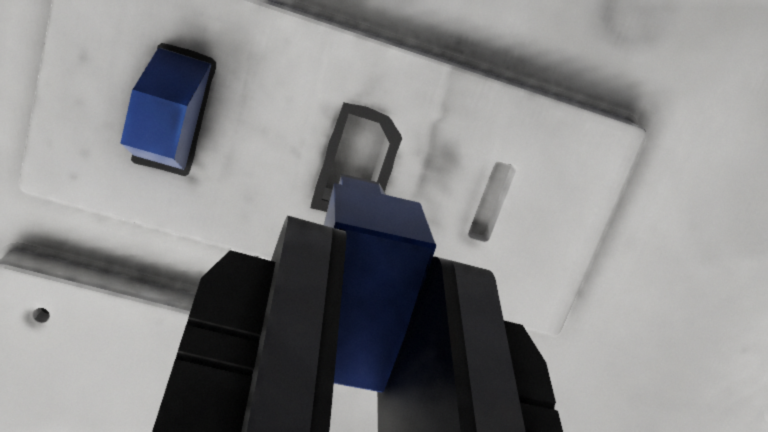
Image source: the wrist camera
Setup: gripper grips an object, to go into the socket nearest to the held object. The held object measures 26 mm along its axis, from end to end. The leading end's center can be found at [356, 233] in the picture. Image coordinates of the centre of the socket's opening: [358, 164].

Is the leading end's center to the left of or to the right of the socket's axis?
left
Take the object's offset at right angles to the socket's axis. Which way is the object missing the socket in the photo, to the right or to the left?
It's missing it to the left.
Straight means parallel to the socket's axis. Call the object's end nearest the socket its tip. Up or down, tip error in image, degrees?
Up 2°
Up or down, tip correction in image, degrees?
Down 2°
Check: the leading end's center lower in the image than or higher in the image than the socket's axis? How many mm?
2.0 mm lower
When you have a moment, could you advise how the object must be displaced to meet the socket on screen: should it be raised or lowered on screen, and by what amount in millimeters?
Raised, 2.0 mm
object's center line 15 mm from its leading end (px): [360, 275]
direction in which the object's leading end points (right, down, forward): [-0.07, -0.35, 0.93]
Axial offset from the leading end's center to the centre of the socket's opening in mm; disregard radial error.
Unclear when looking along the axis: probably 28 to 43 mm. A side view would help.
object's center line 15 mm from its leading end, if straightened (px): [360, 271]
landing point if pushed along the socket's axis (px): [349, 174]
